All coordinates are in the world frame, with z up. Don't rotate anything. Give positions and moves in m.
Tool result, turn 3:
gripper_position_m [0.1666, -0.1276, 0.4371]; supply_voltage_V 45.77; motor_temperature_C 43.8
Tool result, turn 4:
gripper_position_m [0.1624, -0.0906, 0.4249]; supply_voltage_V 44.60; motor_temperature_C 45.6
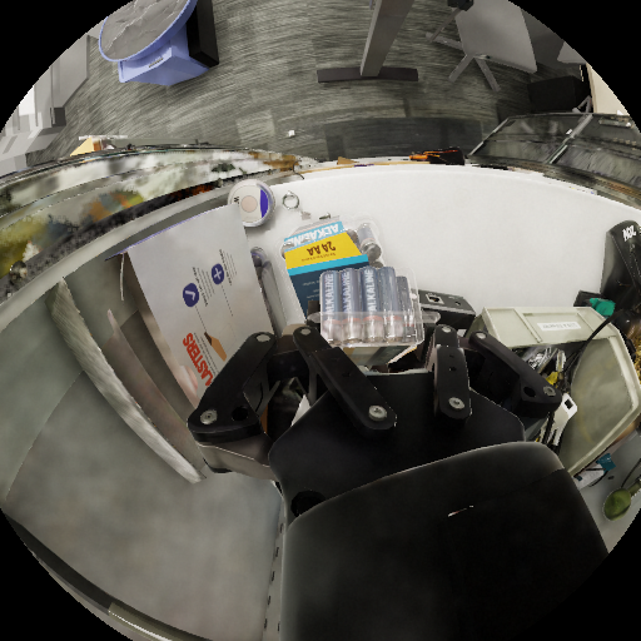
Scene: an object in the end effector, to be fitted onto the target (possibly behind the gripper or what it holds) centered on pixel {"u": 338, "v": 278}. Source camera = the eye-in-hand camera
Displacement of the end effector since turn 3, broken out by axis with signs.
[-0.0042, 0.0370, -0.0122]
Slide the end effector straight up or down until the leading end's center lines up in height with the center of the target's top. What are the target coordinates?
[0.1624, -0.0906, 0.4010]
